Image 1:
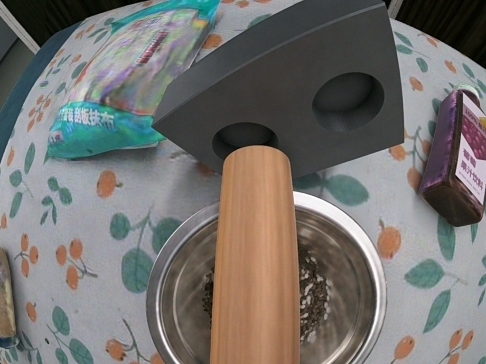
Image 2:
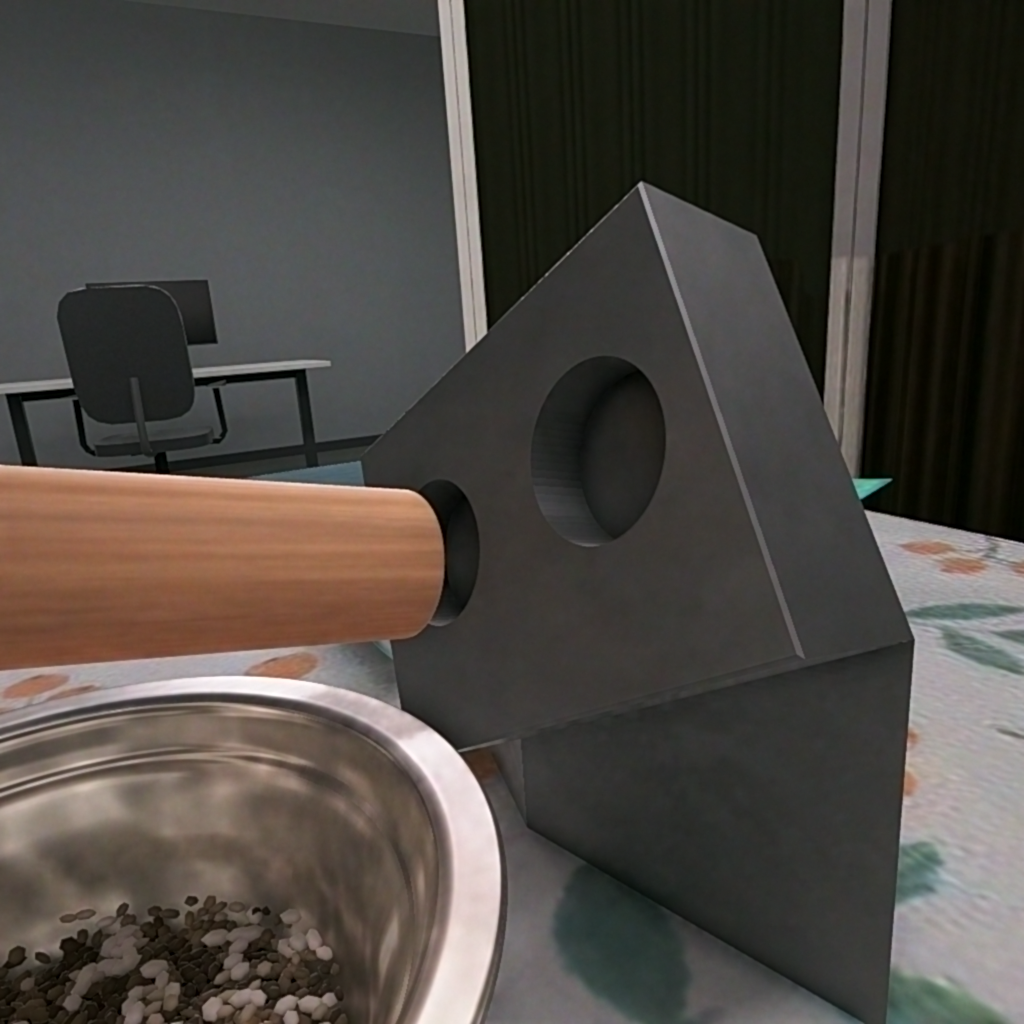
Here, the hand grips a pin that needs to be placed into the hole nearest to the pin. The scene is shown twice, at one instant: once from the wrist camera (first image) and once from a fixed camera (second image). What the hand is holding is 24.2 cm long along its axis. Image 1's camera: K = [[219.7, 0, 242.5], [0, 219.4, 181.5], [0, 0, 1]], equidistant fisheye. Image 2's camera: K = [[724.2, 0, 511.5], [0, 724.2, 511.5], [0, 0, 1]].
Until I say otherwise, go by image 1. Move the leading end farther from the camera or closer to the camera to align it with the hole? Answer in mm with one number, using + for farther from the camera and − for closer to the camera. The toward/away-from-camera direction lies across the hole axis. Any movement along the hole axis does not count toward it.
-1.1
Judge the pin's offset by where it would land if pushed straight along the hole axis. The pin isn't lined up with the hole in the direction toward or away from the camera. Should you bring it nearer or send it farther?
Nearer
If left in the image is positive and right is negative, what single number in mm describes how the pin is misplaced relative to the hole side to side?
-4.4 mm
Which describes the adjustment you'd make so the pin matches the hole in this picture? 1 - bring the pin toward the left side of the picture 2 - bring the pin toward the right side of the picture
1
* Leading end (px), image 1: (256, 165)
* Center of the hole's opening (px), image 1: (245, 146)
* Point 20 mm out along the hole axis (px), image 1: (245, 188)
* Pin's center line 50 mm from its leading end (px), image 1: (257, 299)
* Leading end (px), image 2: (407, 563)
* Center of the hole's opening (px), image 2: (437, 552)
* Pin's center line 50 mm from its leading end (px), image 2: (89, 568)
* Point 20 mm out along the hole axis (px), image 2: (340, 552)
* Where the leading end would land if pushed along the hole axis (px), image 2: (448, 563)
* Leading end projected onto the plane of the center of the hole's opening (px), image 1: (256, 147)
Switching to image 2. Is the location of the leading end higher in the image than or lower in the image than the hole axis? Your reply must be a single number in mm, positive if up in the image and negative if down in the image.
-2.1
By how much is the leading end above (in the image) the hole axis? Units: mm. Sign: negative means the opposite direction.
-2.1
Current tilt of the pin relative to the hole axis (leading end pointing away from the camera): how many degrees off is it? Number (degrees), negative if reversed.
-1
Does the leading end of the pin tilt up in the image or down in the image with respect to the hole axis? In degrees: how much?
0°
